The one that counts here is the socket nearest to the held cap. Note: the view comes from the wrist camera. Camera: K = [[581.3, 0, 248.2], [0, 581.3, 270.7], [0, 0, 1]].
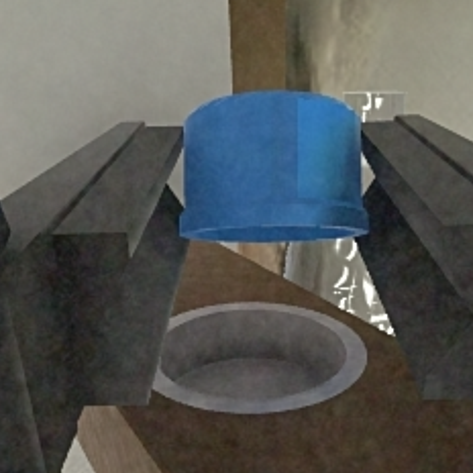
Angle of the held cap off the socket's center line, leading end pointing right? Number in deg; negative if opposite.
1
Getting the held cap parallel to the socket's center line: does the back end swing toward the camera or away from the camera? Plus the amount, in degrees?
22° toward
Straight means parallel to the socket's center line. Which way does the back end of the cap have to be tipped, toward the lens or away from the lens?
Toward the lens
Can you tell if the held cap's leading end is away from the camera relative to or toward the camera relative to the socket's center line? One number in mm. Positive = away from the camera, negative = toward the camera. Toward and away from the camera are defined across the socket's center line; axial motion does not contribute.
-4.1
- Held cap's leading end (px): (273, 235)
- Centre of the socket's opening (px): (250, 347)
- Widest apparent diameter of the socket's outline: 192 px
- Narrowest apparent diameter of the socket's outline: 90 px
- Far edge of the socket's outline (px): (251, 309)
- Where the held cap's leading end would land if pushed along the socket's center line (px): (272, 357)
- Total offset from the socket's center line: 5.9 mm
